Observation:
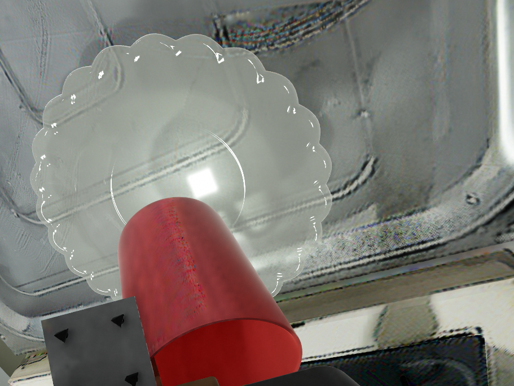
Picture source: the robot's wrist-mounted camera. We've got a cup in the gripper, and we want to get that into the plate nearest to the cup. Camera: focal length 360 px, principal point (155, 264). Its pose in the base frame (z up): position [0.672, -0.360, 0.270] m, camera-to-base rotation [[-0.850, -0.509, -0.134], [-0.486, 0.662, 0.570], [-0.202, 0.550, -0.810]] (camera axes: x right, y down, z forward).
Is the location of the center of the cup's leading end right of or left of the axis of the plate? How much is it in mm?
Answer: 10.0 mm right

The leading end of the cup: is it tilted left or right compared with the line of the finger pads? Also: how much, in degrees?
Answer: 1° left

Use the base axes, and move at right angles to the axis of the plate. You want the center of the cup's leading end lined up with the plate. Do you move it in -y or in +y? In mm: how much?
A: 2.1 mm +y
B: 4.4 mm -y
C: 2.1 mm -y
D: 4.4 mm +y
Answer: B

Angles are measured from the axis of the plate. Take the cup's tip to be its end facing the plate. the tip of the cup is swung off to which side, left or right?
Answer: left

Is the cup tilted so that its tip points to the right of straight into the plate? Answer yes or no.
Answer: no

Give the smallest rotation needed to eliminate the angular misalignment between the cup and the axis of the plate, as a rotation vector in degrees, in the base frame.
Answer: [-8, 20, 0]

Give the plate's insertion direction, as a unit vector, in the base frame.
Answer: [0.00, 0.00, -1.00]

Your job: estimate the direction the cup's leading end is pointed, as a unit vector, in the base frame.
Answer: [0.35, 0.13, -0.93]

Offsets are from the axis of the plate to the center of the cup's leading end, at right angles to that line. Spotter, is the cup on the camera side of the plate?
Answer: No

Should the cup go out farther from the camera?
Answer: No

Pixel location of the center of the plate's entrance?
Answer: (170, 209)

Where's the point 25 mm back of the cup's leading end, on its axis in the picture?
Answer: (180, 267)

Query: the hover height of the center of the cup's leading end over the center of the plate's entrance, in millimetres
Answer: 34.3

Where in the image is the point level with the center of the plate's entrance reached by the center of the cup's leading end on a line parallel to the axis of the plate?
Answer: (179, 221)

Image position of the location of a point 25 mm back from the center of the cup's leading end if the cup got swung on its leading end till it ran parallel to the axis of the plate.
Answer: (165, 265)
